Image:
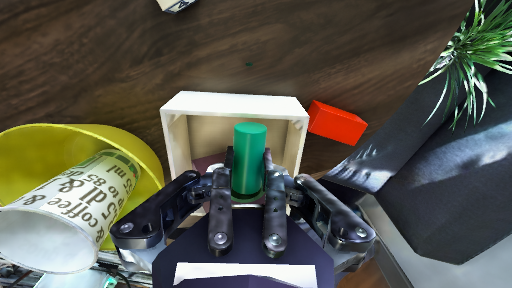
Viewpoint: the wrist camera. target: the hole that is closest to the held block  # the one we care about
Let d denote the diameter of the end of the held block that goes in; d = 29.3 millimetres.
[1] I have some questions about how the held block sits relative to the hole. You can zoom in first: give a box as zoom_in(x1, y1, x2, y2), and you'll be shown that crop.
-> zoom_in(180, 120, 300, 240)
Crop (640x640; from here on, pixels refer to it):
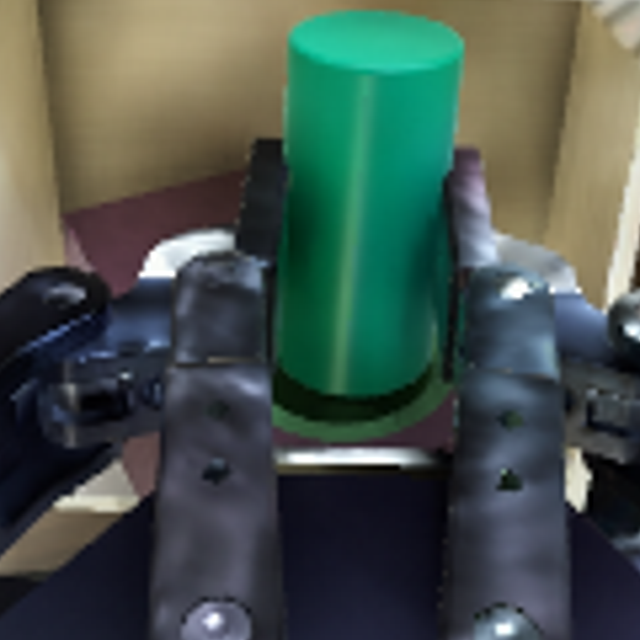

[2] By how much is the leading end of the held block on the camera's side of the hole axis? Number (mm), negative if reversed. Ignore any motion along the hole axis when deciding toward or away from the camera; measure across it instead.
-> -0.3

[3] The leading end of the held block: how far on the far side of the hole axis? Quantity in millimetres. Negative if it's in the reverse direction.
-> 0.3

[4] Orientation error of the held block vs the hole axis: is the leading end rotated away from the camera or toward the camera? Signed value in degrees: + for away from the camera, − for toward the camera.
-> -5

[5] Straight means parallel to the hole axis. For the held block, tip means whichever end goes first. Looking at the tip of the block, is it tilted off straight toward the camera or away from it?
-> Toward
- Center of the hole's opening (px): [343, 357]
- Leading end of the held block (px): [353, 350]
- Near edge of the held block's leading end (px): [352, 400]
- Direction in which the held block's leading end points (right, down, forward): [-0.06, 0.91, 0.40]
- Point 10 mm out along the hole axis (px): [345, 314]
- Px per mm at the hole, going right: 5.4
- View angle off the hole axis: 49 degrees
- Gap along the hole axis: 1.6 mm
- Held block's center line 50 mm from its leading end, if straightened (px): [365, 110]
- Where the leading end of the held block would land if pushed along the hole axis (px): [353, 357]
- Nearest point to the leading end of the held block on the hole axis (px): [343, 351]
